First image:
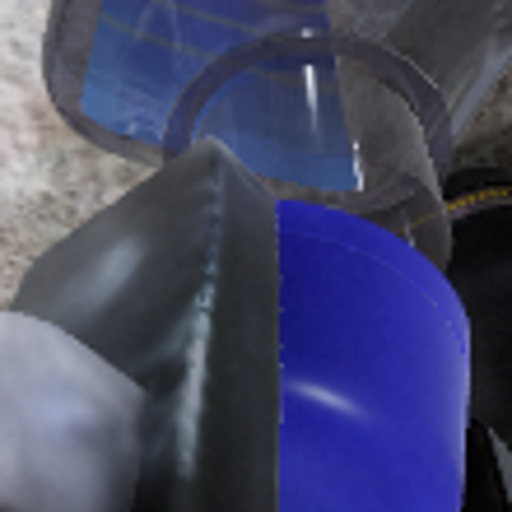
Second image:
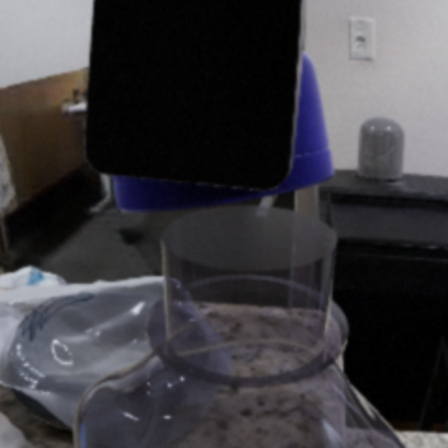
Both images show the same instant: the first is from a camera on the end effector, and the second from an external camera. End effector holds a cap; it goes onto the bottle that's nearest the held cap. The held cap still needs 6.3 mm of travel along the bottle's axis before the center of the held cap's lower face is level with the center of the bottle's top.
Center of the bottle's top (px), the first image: (317, 256)
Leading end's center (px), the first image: (296, 324)
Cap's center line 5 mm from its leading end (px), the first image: (286, 368)
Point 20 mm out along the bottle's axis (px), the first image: (339, 444)
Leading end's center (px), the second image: (226, 190)
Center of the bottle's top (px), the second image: (249, 233)
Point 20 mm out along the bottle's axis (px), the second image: (248, 93)
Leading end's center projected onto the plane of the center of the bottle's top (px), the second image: (226, 232)
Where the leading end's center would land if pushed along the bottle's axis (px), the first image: (292, 273)
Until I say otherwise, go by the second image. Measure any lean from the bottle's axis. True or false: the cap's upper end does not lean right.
true
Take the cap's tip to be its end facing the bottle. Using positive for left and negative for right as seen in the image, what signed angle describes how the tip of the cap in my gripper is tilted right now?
-9°
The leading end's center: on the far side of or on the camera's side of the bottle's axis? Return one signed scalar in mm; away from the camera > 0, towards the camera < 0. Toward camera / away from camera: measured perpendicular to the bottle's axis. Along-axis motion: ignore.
0.2
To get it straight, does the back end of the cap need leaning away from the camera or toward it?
Toward the camera
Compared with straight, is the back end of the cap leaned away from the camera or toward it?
Away from the camera
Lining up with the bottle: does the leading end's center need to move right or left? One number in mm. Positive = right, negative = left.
3.3
